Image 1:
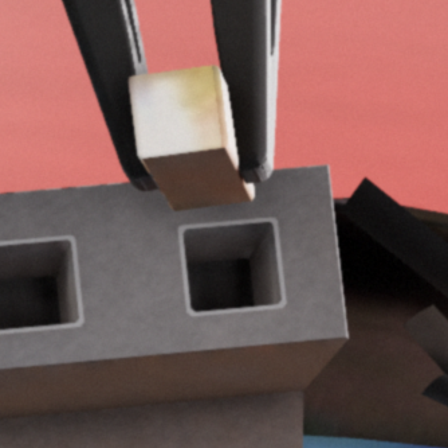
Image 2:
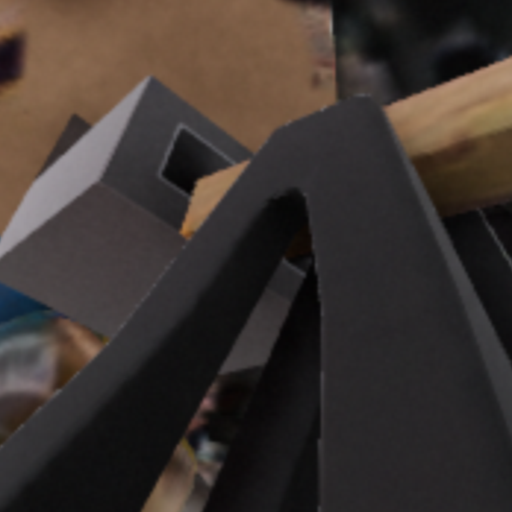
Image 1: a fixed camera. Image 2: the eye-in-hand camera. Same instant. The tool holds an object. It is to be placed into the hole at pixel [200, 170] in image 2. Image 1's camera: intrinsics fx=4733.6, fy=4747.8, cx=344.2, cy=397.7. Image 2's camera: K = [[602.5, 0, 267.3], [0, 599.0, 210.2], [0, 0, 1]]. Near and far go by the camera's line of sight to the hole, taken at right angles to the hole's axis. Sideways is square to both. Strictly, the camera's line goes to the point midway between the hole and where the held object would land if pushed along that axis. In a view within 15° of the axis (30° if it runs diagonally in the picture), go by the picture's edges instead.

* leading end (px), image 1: (208, 168)
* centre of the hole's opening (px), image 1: (232, 266)
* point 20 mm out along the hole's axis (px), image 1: (248, 240)
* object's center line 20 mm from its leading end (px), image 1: (196, 145)
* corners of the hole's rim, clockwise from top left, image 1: (182, 229), (272, 221), (282, 303), (191, 312)
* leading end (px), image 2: (212, 226)
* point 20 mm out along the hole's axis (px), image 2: (283, 117)
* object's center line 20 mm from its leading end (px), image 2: (327, 189)
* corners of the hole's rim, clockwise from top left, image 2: (181, 126), (236, 166), (220, 216), (160, 175)
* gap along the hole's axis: 5.7 mm
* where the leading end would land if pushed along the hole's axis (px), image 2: (190, 238)
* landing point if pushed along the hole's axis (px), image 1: (204, 176)

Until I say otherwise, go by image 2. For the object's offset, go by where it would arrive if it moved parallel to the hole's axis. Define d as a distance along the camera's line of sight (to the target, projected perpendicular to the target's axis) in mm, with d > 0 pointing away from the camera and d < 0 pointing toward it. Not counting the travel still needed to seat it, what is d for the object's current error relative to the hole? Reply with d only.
-9.1

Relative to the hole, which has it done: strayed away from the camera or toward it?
toward

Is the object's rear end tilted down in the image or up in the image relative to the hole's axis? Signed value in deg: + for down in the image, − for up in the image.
8

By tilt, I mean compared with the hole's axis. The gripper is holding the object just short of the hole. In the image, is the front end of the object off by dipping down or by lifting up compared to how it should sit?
up

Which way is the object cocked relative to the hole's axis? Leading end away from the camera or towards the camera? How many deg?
7° towards

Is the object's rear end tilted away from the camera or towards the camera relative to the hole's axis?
away

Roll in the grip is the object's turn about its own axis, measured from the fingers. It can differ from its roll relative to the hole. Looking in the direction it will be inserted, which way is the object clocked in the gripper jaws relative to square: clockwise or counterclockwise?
Clockwise

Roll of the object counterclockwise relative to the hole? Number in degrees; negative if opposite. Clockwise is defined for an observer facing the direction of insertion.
1

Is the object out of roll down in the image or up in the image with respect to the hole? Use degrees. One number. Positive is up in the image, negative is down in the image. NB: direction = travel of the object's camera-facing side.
-1

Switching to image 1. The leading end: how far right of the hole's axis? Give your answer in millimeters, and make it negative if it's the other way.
-3.7
